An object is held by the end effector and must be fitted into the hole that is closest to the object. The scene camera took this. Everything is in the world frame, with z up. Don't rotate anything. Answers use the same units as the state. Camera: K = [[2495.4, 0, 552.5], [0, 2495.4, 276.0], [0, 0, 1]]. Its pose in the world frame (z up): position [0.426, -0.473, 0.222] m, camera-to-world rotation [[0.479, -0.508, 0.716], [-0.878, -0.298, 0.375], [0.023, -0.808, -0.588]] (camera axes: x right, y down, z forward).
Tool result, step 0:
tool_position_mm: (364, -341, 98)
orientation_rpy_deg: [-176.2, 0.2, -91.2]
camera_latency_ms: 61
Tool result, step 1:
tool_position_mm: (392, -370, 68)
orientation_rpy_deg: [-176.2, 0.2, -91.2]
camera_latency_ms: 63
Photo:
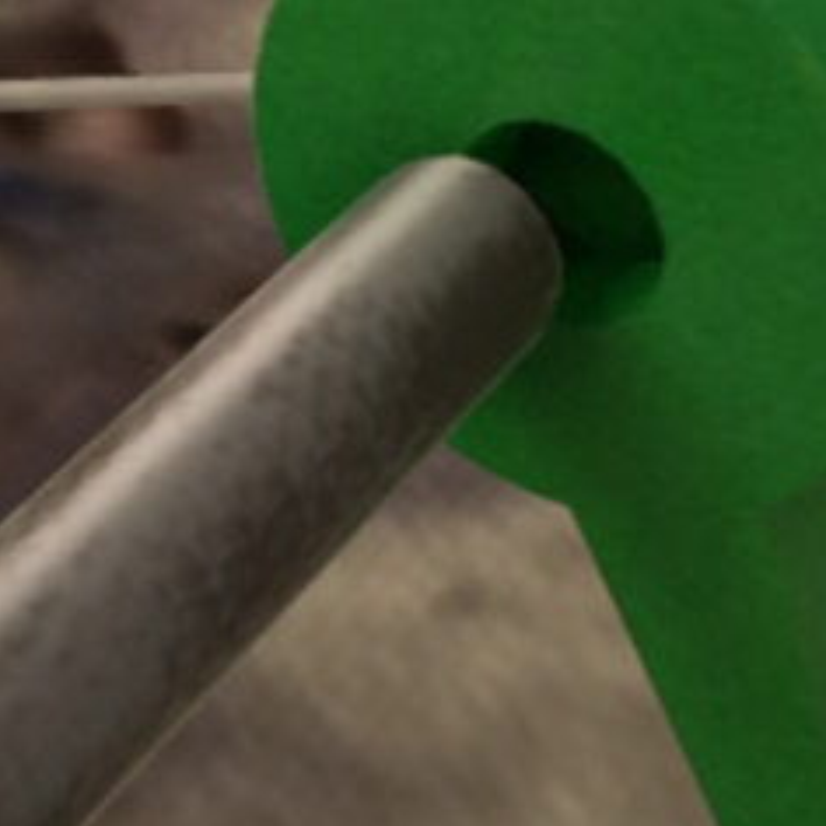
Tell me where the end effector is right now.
(392, -370, 68)
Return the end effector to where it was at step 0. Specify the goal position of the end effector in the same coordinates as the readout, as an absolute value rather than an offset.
(364, -341, 98)
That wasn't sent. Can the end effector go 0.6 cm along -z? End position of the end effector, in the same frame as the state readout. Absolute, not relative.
(392, -370, 62)
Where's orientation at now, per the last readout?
[-176.2, 0.2, -91.2]
